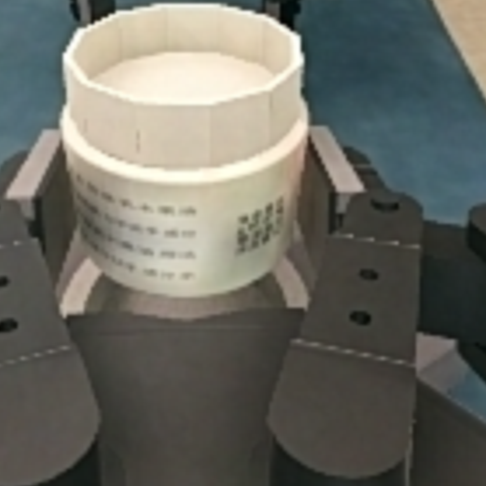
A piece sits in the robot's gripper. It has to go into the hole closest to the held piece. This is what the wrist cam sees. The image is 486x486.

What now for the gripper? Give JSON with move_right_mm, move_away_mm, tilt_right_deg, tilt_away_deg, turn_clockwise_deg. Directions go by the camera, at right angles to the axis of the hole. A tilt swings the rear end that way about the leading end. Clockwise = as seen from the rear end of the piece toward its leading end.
{"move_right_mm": -0.6, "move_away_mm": 0.1, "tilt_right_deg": 0, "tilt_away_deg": -10, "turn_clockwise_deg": 0}

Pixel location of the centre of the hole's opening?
(185, 313)

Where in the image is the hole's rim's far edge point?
(185, 231)

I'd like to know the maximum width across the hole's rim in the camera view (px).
208

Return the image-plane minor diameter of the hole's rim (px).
186

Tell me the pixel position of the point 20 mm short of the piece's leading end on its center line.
(186, 147)

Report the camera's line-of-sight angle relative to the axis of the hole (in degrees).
33.3

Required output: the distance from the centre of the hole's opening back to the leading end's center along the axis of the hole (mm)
36.2

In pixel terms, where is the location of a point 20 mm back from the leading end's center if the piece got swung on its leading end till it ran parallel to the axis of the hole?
(186, 157)

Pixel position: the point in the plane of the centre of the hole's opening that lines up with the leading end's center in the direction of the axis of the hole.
(188, 314)
